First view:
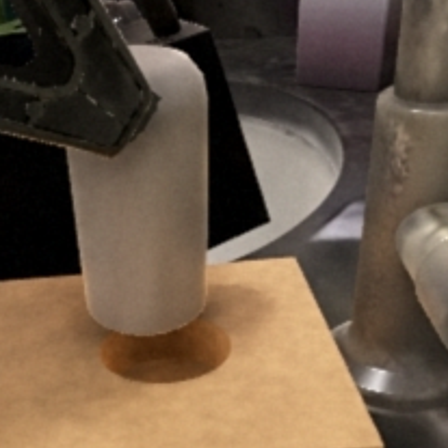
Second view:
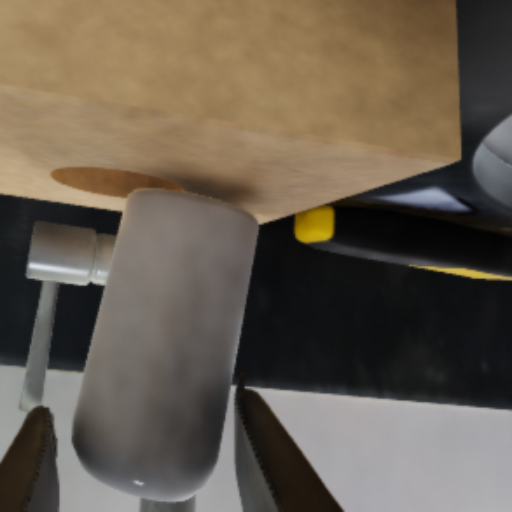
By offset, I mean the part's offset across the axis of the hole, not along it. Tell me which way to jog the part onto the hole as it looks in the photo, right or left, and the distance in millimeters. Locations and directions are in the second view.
Left, 17.1 millimeters
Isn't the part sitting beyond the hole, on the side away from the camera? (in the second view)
No
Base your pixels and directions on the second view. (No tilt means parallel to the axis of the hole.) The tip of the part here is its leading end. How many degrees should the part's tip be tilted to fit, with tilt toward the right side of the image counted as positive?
-6.1°
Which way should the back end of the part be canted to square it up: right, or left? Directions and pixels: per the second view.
It should be canted right.
